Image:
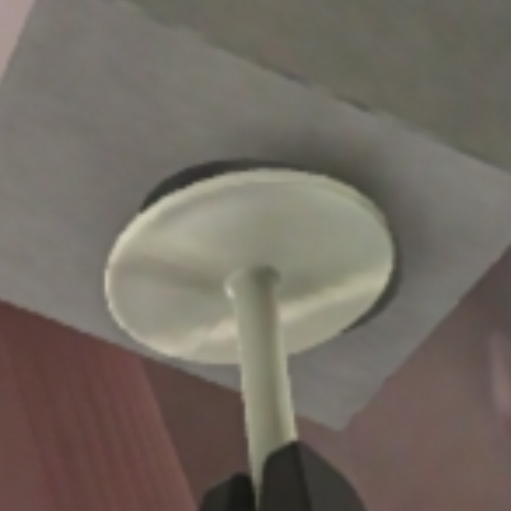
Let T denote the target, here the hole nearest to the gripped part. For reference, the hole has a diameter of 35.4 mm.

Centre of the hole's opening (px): (268, 254)
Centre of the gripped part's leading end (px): (250, 264)
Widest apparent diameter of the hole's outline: 272 px
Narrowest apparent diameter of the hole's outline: 172 px
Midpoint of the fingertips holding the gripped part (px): (282, 488)
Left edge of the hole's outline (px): (135, 224)
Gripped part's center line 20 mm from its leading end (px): (269, 419)
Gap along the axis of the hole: 7.3 mm
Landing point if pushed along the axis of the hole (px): (261, 216)
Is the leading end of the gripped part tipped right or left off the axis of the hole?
Left
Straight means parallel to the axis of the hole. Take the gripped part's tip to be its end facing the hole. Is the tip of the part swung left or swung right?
It's swung left.
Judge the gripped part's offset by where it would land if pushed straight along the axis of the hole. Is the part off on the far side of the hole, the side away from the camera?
No
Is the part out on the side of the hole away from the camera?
No
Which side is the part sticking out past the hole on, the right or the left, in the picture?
left
